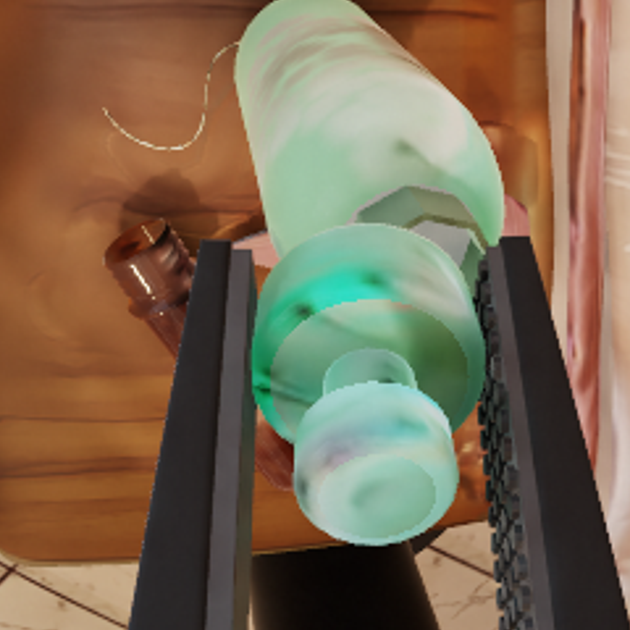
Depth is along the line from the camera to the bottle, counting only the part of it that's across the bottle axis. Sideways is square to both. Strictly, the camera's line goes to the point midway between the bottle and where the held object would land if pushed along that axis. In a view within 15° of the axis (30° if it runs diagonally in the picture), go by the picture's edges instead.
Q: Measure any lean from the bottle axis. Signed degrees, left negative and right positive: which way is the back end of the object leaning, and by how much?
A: -9°
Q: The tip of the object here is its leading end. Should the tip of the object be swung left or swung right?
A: It should be swung left.
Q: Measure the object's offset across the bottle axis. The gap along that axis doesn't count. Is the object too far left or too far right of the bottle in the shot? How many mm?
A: Left, 12.7 mm
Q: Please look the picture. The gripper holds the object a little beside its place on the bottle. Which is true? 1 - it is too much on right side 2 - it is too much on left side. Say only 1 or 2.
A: 2
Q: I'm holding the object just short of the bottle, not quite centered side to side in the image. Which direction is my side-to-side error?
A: Leftward.
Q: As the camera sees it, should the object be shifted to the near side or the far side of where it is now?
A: the far side
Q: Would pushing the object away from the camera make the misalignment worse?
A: No
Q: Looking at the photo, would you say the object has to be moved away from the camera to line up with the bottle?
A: Yes
